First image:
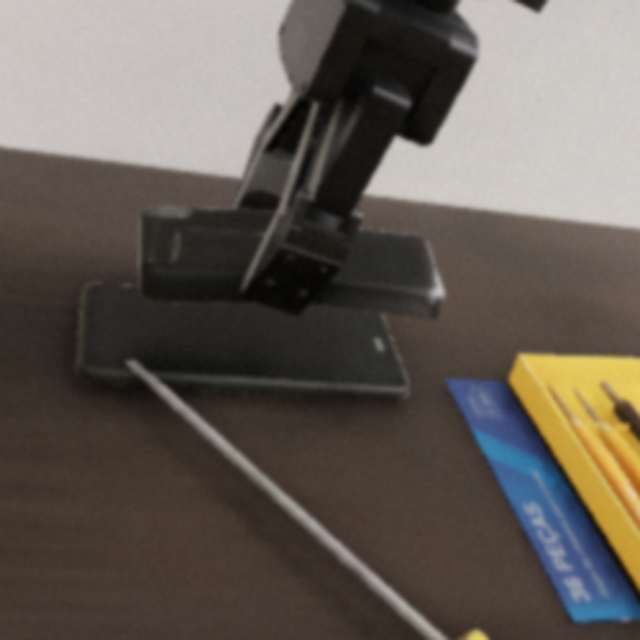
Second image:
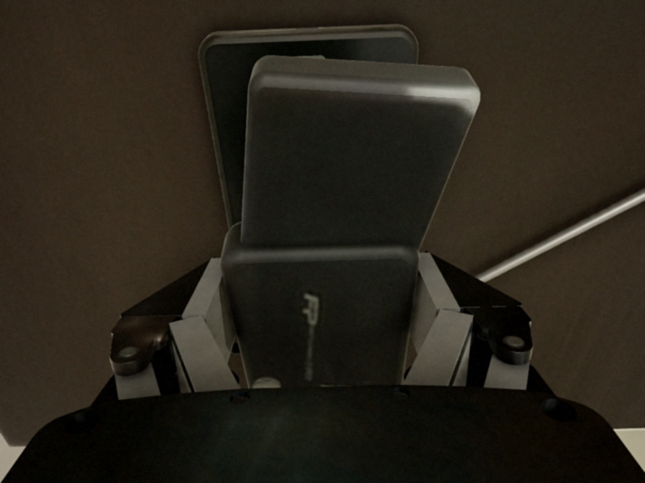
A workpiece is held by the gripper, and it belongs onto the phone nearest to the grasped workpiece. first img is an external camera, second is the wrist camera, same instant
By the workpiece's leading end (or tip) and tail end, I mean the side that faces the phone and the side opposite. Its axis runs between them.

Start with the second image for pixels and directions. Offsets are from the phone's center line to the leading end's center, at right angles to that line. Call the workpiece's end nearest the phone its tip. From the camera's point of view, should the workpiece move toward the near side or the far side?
Toward the far side.
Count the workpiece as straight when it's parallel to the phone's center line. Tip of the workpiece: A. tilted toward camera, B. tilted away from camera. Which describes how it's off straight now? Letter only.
A
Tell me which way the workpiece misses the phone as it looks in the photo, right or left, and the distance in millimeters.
Right, 3.2 millimeters
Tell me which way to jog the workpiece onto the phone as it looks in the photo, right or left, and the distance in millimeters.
Left, 3.2 millimeters
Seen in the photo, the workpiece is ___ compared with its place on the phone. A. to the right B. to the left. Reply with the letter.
A
